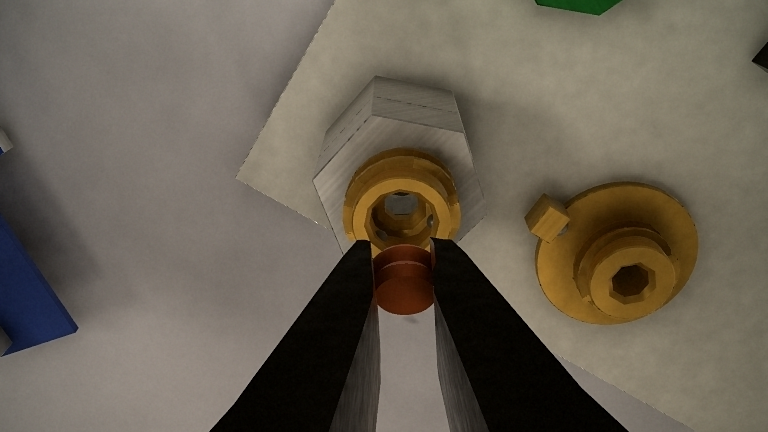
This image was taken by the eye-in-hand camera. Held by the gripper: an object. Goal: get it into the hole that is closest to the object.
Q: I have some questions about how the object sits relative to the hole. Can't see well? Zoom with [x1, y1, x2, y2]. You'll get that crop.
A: [290, 150, 480, 340]
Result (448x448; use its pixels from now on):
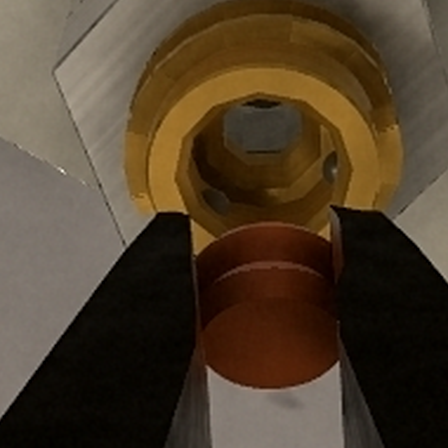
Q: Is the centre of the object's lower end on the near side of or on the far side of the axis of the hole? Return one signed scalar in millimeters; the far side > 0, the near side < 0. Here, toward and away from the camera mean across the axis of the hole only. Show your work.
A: Leading end at (269, 269), hole at (263, 174)
Gap along the axis ≈ 19.5 mm
Pushed straight in, it lands at (265, 153)
Its miss has a component of 20.9 px to the near side
Scale that way ≈ 10.7 px/mm
Offset = 20.9 / 10.7 = 2.0 mm
Final answer: -2.0
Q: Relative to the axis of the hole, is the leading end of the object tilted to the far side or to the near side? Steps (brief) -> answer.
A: If it were straight, the object would be seen about 30° from end-on
It's seen about 48° from end-on
Its back end leans 48 - 30 = 18° to the far side, so its leading end points to the near side
Final answer: near side
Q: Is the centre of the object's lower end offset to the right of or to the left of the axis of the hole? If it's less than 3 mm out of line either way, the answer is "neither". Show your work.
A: Leading end at (269, 269), hole at (263, 174)
Gap along the axis ≈ 19.5 mm
Pushed straight in, it lands at (265, 153)
Its miss has a component of 2.6 px right
Scale that way ≈ 11.91 px/mm
Offset = 2.6 / 11.91 = 0.2 mm
Final answer: neither
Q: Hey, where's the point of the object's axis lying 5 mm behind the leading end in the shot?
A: (271, 322)
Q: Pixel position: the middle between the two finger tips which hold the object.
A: (270, 294)
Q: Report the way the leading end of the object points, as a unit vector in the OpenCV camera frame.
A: [-0.01, -0.69, 0.72]
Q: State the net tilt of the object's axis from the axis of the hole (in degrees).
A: 18°
